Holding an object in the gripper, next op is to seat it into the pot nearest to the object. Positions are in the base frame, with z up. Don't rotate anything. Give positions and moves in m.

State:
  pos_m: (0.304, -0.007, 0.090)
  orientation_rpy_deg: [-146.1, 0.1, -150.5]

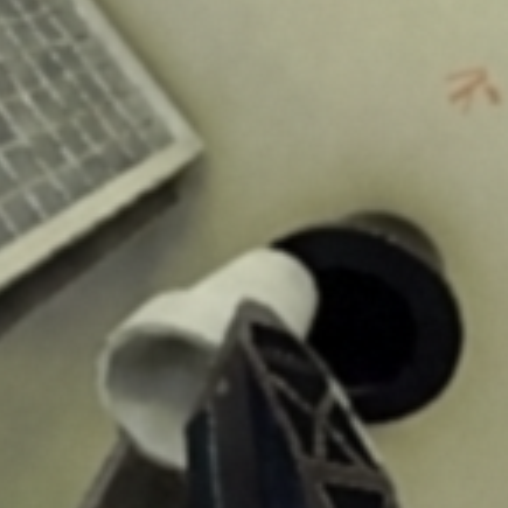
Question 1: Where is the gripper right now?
(0.304, -0.007, 0.090)

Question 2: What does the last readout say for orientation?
[-146.1, 0.1, -150.5]

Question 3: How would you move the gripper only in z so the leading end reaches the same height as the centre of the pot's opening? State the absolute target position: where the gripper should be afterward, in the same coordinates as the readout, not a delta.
(0.304, -0.007, 0.089)

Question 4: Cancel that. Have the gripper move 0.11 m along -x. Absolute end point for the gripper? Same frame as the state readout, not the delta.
(0.194, -0.007, 0.090)
